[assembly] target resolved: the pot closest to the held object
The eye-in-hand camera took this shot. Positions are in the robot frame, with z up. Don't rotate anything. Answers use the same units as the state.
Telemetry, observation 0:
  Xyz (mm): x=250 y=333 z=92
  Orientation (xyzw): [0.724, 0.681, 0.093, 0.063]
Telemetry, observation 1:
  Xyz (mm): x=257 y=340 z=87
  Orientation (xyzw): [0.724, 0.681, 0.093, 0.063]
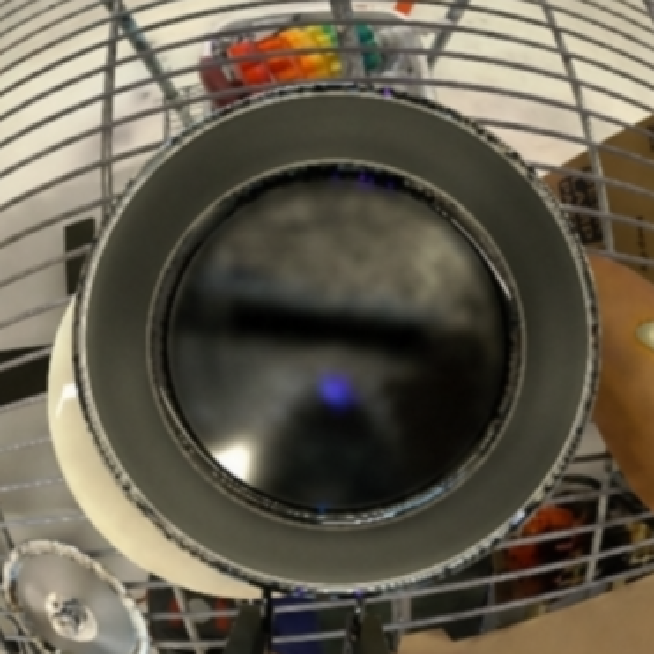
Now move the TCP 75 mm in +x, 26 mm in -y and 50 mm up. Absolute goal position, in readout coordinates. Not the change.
x=332 y=314 z=137

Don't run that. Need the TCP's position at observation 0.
x=250 y=333 z=92
